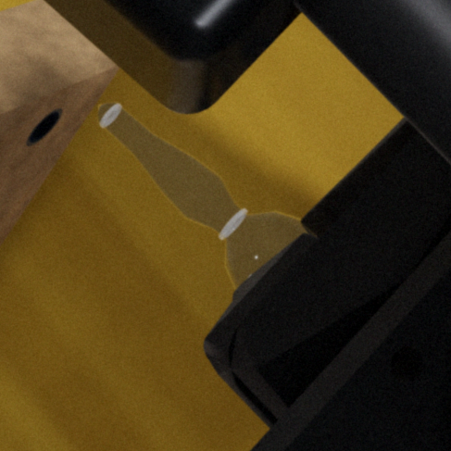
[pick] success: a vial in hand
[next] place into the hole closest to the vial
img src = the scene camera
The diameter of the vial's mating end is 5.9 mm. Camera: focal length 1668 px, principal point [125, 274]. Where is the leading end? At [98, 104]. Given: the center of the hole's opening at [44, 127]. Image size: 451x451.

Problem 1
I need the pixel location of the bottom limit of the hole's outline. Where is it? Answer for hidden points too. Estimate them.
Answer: [30, 142]

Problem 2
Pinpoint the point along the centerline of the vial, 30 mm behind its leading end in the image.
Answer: [224, 216]

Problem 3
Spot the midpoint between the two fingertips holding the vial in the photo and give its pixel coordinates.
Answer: [295, 280]

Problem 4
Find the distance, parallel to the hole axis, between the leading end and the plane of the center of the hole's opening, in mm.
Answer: 4 mm

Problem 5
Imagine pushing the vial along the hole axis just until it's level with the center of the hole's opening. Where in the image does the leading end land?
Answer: [81, 88]

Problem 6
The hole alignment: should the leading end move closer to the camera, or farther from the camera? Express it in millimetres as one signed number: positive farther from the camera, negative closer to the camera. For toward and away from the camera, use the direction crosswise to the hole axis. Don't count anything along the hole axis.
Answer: 0

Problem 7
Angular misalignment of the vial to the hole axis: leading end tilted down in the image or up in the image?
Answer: Down

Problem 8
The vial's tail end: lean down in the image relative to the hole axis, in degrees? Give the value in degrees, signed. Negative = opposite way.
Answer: -2

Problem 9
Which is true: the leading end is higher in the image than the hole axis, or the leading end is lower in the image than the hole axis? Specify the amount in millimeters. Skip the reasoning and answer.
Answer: Higher, 9 mm

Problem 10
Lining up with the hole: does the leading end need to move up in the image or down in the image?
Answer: Down
